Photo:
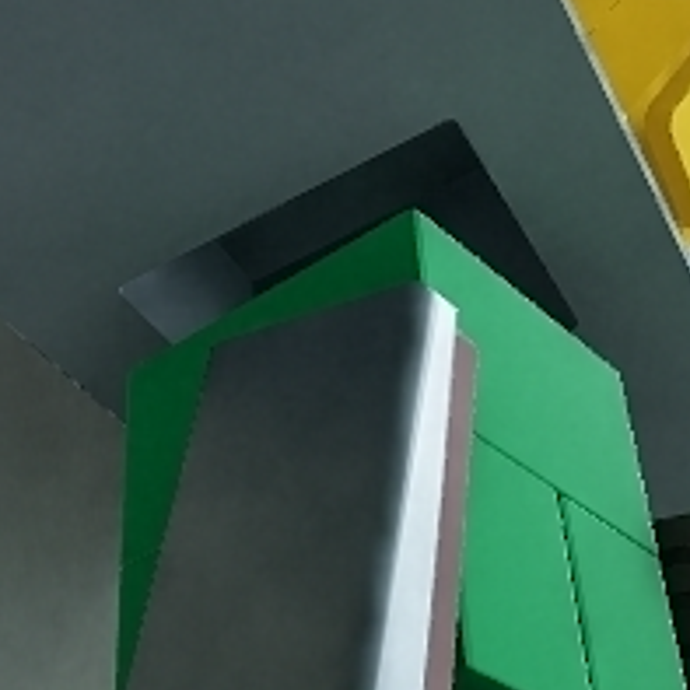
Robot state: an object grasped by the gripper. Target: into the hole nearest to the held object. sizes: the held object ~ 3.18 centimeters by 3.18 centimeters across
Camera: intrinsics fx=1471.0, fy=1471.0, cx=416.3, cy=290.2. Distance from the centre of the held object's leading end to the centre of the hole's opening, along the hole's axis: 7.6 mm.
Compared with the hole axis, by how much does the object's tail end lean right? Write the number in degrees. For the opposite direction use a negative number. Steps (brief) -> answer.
Leading end at (380, 373)
10 mm back along its center line: (388, 468)
If it were straight, that would be at (405, 461)
The difference has a component of 17.7 px left
At about 11.73 px/mm, that's 17.7 / 11.73 = 1.5 mm
Its tail end leans asin(1.5 / 10) = 9° that way, so its leading end points right
Answer: -9

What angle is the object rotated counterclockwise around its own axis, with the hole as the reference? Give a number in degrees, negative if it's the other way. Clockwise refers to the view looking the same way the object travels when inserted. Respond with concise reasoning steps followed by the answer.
Across its leading end, its midline runs from (248, 442) to (526, 296)
Matched to the hole, that would run from (224, 424) to (545, 318)
So it's rolled about 14° counterclockwise
Answer: 14

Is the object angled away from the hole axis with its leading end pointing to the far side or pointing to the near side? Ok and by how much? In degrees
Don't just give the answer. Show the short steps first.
If it were straight, the object would be seen about 52° from end-on
It's seen about 55° from end-on
Its tail end leans 55 - 52 = 3° to the far side, so its leading end points to the near side
Answer: 3 degrees to the near side

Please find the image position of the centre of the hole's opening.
(364, 308)

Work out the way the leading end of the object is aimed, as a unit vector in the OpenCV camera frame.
[-0.09, -0.78, 0.62]

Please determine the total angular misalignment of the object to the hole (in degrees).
9
